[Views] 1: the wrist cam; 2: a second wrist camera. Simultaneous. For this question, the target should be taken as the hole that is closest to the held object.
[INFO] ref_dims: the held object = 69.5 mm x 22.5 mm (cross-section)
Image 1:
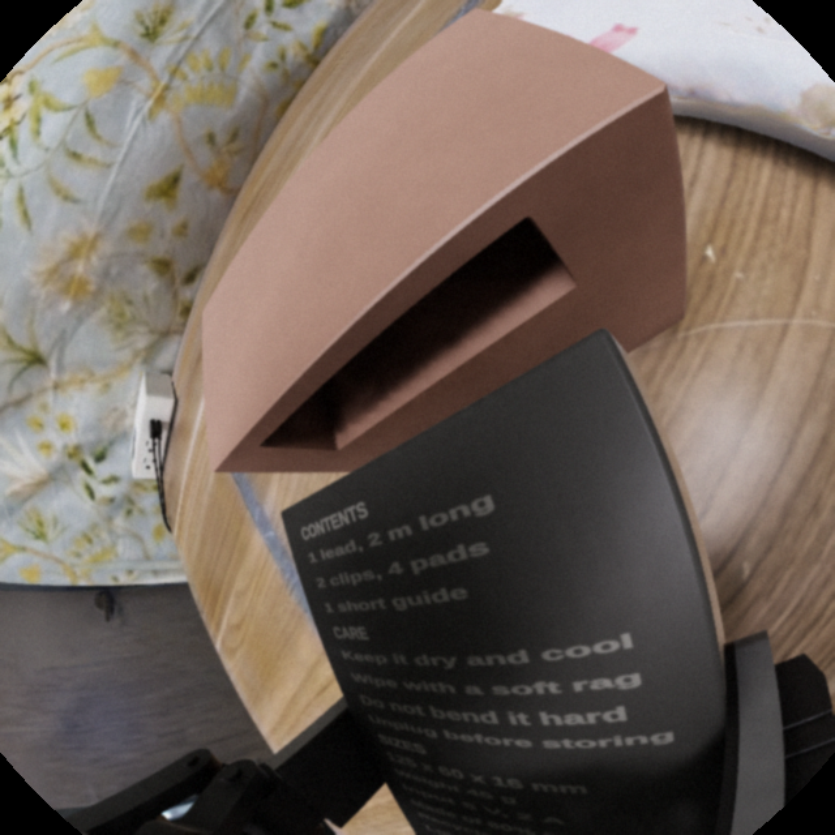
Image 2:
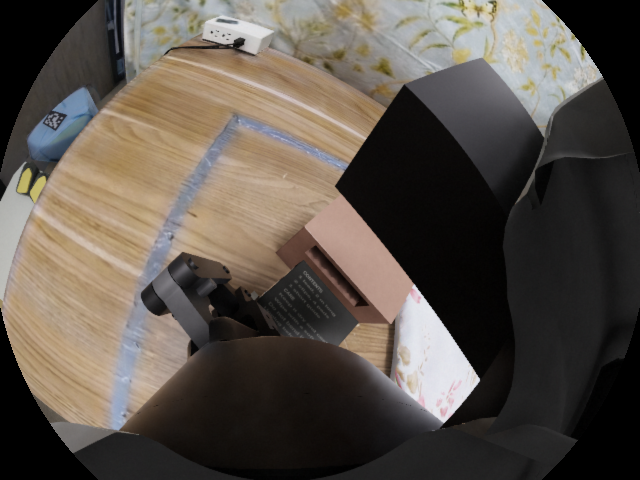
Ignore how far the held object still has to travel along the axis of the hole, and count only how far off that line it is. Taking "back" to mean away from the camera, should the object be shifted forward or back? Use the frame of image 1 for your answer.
back
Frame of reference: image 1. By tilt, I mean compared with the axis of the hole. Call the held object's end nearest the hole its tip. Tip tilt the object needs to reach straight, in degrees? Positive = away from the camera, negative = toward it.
+5°
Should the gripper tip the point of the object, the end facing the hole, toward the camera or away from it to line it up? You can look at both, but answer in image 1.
Away from it
